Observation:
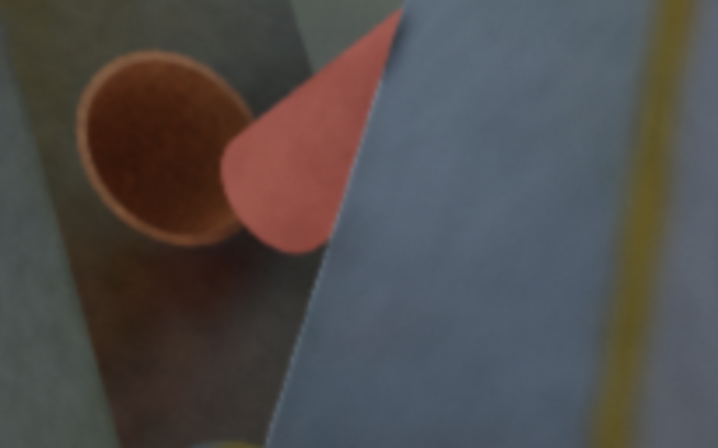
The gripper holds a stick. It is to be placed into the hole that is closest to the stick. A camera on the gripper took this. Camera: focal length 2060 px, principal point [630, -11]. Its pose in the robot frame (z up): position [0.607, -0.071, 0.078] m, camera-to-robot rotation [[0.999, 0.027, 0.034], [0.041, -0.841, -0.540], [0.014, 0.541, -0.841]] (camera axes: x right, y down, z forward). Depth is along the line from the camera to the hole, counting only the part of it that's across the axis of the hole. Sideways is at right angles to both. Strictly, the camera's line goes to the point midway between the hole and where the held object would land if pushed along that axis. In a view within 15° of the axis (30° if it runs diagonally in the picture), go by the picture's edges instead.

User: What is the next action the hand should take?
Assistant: Swing the stick's tail end 13.8° towards the camera, pivoting on its leading end. Move the stick 7.8 mm up in the image. Then guide it straight in.

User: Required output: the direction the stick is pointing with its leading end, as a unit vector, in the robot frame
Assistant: [-0.69, -0.72, -0.09]

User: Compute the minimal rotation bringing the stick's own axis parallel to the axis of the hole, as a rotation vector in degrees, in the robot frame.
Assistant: [9, -9, 5]

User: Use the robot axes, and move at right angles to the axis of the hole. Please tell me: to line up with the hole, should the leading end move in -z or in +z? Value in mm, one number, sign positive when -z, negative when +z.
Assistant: 3.0

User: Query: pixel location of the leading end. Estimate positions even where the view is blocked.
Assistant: [272, 195]

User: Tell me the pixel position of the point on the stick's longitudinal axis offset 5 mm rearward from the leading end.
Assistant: [314, 163]

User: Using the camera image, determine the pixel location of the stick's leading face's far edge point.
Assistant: [304, 168]

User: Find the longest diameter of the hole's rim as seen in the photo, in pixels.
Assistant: 190

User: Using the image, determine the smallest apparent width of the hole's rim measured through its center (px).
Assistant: 153

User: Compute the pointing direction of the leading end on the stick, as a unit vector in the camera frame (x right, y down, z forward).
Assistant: [-0.72, 0.54, 0.44]

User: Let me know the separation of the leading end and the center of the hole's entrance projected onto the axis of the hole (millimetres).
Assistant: 5.7

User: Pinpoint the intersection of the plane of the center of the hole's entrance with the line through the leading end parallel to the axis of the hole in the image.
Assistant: [236, 222]
